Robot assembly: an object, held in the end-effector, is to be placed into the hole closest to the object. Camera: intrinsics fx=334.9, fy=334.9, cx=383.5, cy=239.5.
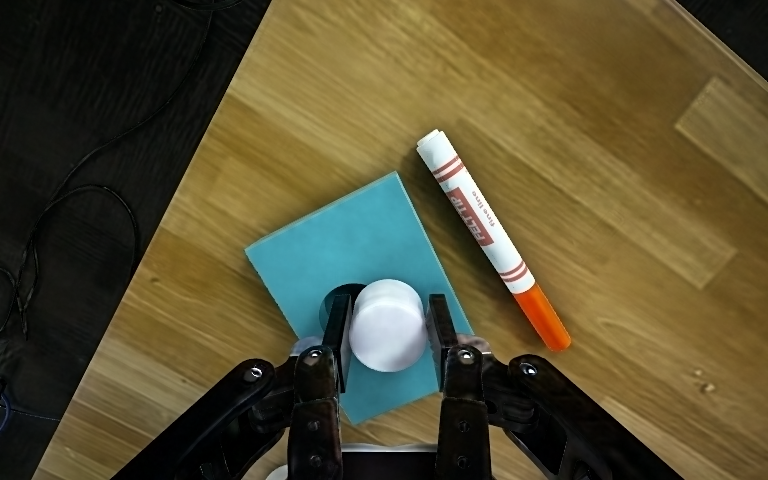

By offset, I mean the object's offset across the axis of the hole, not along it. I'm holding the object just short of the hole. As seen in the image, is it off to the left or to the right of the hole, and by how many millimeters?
To the right, 16.3 mm
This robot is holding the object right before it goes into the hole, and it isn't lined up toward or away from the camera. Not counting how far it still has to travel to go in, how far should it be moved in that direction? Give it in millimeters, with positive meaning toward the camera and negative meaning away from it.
-5.5 mm
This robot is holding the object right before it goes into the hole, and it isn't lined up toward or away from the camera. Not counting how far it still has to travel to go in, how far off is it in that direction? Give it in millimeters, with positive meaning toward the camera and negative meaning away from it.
+5.5 mm
